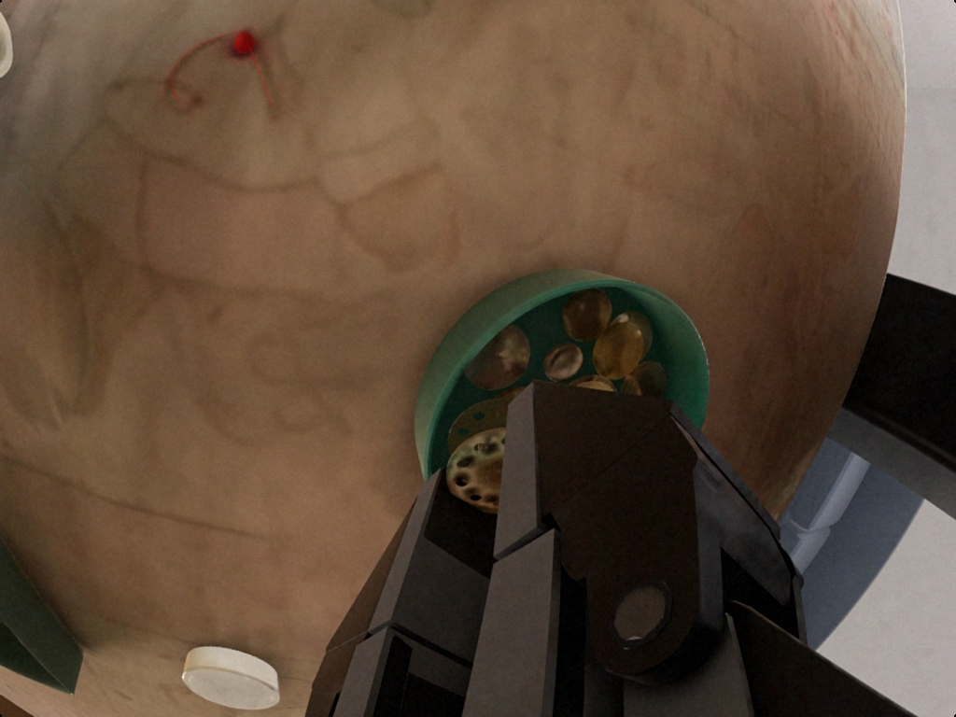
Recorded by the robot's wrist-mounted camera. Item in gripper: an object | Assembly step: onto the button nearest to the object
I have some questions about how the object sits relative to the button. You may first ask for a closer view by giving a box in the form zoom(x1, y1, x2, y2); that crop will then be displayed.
zoom(370, 320, 600, 550)
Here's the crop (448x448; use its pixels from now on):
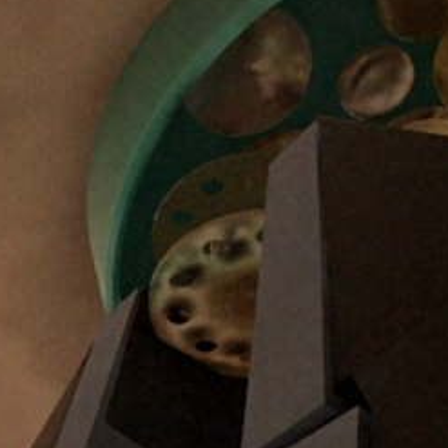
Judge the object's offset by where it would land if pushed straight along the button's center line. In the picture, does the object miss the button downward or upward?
It misses downward in the picture.
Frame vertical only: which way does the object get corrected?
Toward the top
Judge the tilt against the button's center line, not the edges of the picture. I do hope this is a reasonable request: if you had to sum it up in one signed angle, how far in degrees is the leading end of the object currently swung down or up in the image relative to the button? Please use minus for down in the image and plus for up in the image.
+5°
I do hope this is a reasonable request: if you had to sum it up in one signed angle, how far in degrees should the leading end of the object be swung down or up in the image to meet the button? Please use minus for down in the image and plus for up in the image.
-5°
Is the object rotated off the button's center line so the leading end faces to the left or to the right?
right
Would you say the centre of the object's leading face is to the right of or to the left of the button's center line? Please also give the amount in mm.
left, 7 mm
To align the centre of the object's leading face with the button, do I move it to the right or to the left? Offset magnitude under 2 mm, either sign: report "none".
right
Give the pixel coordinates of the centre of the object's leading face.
[250, 234]
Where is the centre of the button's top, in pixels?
[249, 74]
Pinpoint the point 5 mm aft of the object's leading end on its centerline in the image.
[253, 265]
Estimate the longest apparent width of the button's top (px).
141 px
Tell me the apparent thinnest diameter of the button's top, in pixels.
124 px
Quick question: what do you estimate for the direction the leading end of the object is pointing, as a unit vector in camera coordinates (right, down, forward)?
[-0.03, -0.44, 0.90]
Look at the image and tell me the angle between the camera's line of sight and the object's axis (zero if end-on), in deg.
38°
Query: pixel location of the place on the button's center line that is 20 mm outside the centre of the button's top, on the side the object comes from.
[314, 139]
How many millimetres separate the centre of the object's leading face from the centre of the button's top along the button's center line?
22 mm
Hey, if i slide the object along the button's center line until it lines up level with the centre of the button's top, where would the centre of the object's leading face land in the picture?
[193, 148]
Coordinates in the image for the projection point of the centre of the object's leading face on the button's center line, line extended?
[320, 146]
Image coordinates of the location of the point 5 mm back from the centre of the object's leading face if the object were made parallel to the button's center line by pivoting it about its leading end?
[267, 260]
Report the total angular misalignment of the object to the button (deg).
16°
